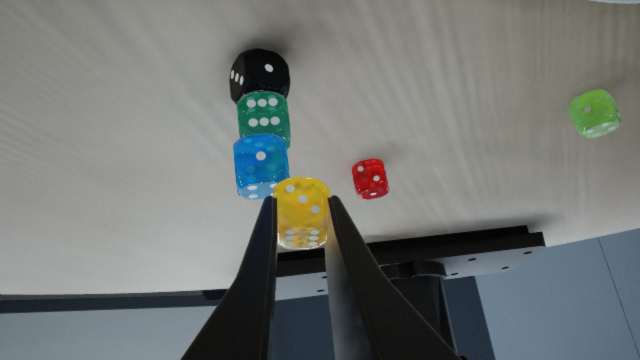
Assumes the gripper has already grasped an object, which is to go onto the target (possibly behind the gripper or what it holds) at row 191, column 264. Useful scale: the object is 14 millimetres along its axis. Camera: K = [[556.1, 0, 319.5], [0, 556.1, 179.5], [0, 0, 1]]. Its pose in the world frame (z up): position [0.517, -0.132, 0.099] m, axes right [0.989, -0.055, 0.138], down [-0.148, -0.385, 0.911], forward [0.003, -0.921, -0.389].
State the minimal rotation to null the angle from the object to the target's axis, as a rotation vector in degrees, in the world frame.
[11, 4, 0]
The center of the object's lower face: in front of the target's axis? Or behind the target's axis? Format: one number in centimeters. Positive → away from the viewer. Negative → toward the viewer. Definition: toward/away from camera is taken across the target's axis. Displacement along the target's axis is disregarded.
-0.31
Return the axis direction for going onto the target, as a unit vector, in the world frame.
[0.00, 0.00, -1.00]
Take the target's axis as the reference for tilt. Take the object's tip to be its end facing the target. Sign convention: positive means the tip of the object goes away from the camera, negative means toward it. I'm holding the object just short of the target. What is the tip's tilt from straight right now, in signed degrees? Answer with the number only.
11
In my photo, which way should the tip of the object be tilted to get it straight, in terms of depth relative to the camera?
Toward the camera
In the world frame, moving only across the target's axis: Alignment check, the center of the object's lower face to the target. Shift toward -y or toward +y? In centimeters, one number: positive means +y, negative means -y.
-0.24
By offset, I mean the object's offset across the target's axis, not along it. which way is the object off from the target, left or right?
right
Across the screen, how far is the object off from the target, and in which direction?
9.4 mm to the right
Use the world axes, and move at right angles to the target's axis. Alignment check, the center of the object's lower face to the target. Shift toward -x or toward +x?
-x
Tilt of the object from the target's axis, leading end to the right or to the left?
right
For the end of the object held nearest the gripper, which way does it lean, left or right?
left
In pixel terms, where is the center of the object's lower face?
[300, 190]
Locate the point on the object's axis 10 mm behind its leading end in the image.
[301, 223]
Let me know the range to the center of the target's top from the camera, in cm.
14.8 cm
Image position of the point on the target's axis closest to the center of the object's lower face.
[264, 199]
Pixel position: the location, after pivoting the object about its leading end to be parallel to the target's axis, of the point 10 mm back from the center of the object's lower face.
[305, 226]
